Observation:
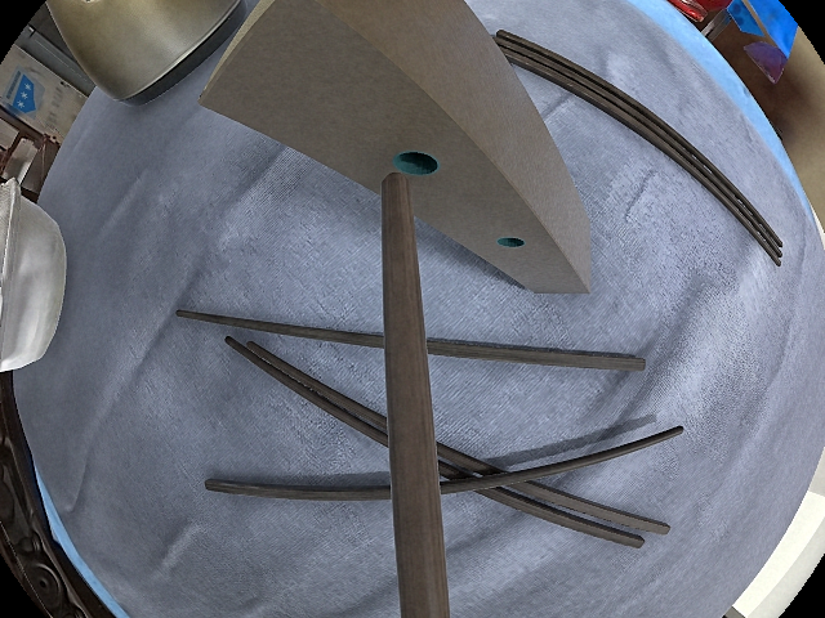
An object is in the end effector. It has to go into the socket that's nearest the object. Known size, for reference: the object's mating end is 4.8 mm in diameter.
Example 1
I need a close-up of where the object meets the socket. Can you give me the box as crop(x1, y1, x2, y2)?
crop(270, 80, 490, 300)
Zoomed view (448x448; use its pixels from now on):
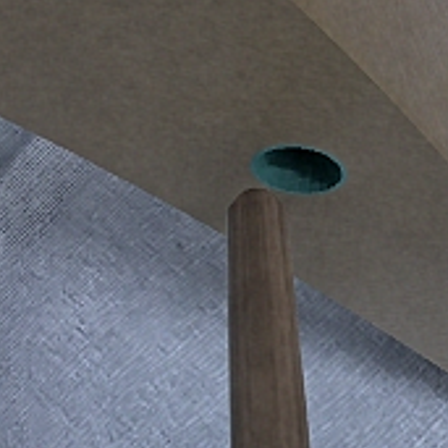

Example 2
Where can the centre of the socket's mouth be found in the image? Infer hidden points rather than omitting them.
(298, 171)

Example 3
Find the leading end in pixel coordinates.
(255, 203)

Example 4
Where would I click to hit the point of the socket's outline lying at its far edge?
(294, 191)

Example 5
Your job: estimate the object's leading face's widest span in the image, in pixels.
59 px

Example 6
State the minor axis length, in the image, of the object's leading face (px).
43 px

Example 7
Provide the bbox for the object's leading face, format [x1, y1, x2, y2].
[226, 180, 285, 224]

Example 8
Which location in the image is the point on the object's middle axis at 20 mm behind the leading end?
(268, 425)

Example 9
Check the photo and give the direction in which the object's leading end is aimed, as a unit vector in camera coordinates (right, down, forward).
[-0.07, -0.90, 0.44]

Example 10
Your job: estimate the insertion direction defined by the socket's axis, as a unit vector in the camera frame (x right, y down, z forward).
[0.12, -0.99, 0.11]

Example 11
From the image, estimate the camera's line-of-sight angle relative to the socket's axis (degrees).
59 degrees

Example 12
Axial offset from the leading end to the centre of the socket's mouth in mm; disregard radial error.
3.7 mm

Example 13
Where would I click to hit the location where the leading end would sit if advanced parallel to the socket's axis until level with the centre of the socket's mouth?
(261, 164)

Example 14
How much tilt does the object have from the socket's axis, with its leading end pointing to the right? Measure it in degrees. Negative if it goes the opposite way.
-8

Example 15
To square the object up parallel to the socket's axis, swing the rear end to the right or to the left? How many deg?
left, 8 degrees

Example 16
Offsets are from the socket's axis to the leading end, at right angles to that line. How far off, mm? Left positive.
3.0 mm

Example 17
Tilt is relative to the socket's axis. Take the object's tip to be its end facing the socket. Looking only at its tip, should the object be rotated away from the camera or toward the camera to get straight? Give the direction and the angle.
Toward the camera, 21°

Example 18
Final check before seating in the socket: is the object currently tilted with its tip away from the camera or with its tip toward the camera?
It is tilted with its tip 21° away from the camera.
